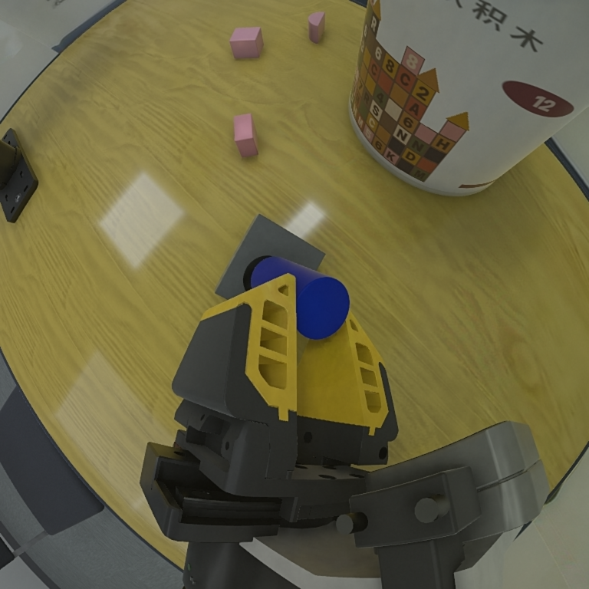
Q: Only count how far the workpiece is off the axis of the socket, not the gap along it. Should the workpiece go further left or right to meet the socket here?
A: left

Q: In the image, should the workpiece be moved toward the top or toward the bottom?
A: Bottom

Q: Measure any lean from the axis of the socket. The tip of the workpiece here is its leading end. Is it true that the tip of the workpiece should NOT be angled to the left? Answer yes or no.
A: yes

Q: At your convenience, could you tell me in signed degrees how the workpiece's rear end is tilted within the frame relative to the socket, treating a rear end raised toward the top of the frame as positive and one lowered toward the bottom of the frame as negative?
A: -7°

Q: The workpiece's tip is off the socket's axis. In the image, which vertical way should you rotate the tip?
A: Down
